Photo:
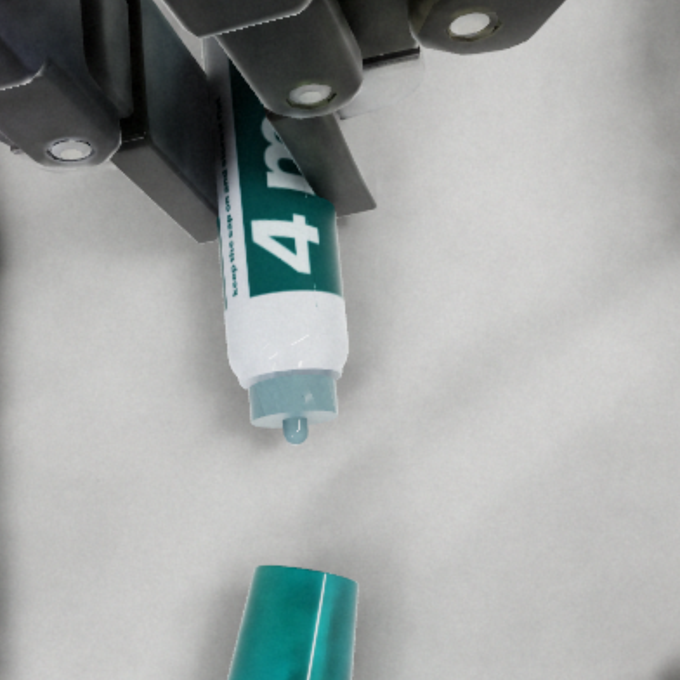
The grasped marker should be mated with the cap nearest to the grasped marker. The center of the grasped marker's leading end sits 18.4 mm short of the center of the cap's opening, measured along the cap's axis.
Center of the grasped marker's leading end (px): (297, 445)
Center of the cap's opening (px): (306, 575)
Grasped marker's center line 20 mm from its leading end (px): (284, 309)
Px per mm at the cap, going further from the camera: 0.9
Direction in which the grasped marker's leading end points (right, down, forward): [0.09, 0.99, -0.10]
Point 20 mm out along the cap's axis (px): (328, 437)
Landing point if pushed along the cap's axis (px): (276, 571)
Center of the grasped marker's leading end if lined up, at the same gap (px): (326, 448)

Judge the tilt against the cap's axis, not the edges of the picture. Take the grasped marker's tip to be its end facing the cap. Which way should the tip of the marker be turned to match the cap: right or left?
Left

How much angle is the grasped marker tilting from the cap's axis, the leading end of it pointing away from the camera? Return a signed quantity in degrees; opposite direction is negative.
5

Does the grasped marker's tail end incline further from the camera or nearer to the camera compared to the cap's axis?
Nearer

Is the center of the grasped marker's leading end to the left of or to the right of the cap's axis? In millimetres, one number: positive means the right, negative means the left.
-4.2

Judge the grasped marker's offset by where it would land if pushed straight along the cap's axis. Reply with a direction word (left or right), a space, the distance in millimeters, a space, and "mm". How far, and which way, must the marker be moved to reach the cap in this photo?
right 4.2 mm
